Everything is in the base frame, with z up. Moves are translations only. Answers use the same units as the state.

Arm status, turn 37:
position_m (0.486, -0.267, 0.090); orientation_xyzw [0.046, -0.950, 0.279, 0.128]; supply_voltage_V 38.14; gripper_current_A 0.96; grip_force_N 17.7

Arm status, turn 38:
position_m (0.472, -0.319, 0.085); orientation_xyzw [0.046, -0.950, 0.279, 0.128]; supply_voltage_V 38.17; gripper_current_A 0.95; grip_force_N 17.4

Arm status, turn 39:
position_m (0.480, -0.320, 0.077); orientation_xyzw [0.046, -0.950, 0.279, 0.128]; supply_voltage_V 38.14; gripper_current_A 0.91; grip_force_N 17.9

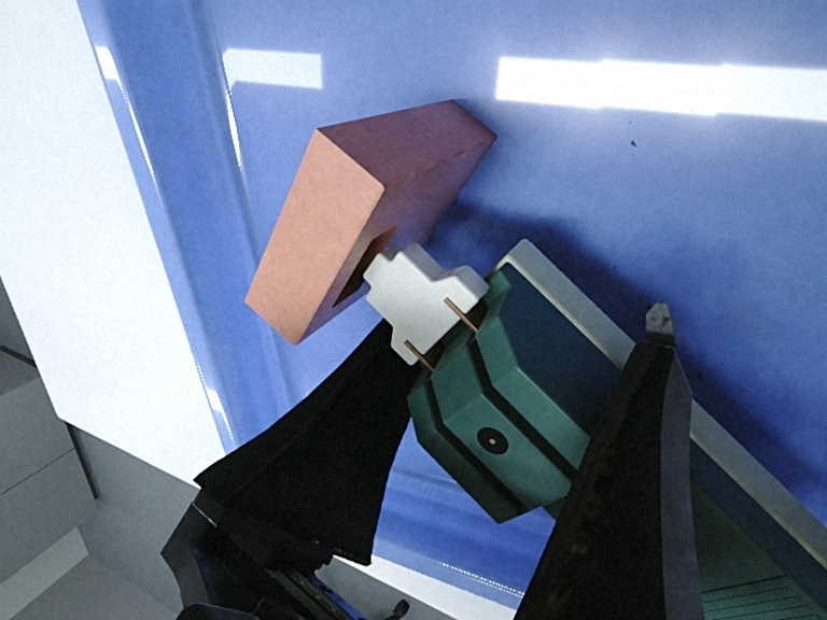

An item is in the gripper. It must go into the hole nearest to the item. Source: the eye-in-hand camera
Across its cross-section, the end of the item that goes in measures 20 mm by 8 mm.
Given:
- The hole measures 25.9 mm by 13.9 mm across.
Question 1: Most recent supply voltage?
38.14 V

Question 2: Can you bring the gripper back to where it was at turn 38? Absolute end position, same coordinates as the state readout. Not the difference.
(0.472, -0.319, 0.085)
